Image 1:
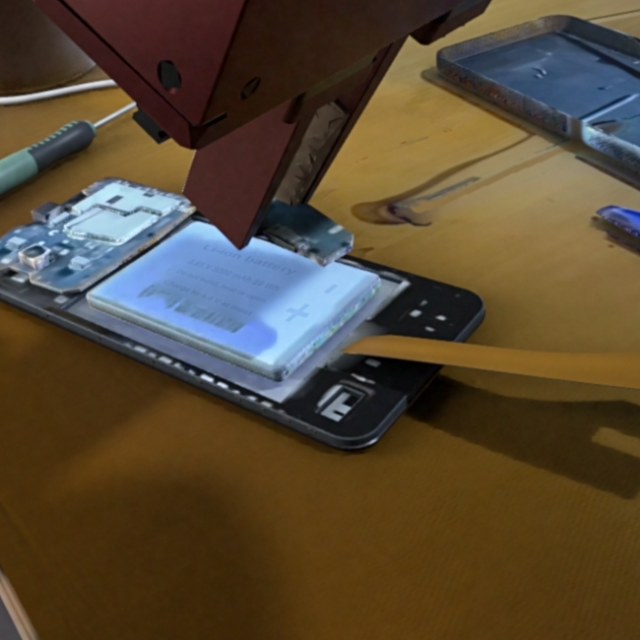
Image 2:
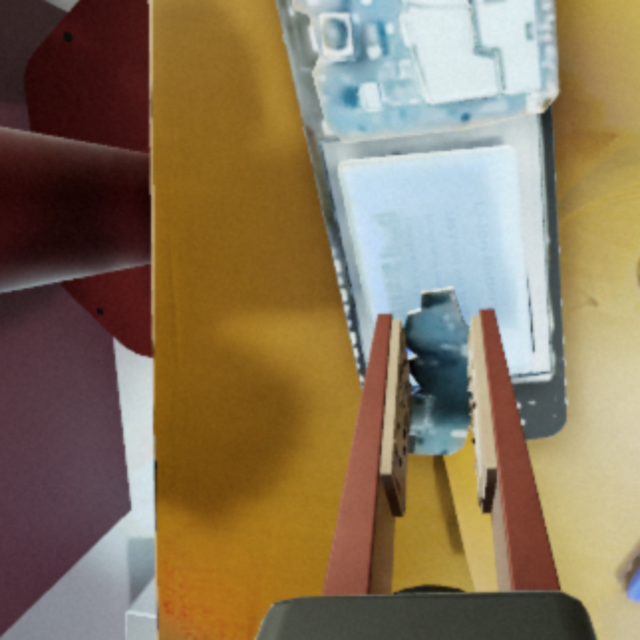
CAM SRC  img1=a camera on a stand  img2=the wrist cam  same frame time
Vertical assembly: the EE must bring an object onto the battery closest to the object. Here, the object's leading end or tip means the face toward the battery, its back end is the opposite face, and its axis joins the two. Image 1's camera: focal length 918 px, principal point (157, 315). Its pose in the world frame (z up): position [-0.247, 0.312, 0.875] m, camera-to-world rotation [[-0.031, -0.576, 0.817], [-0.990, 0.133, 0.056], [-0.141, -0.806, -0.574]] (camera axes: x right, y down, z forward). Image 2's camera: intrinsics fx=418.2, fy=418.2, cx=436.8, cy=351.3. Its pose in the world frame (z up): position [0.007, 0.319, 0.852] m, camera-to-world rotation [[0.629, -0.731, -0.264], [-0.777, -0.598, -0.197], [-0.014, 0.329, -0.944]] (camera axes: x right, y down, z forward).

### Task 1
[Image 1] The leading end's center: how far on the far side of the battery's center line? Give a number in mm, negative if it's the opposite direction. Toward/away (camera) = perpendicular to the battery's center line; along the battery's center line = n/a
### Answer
-16.6
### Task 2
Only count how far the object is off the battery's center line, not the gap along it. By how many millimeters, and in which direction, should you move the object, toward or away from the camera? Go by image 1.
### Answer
16.6 mm away from the camera
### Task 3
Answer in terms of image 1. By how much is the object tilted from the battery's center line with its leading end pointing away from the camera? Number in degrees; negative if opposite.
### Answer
1
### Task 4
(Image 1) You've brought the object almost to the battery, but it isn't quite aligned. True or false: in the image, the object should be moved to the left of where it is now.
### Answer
True
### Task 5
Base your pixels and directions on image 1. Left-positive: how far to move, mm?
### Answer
15.6 mm
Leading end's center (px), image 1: (276, 224)
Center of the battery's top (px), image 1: (228, 284)
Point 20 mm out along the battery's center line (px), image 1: (222, 229)
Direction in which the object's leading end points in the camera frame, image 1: [0.12, 0.80, 0.58]
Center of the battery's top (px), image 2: (442, 275)
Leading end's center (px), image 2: (443, 375)
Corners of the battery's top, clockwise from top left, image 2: (334, 162), (516, 131), (535, 372), (382, 392)
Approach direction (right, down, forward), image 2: [0.01, -0.33, 0.94]
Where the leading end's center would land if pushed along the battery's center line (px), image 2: (443, 342)
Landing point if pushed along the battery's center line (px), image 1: (283, 310)
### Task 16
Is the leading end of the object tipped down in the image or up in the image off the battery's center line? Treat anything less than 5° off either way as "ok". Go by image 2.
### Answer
ok
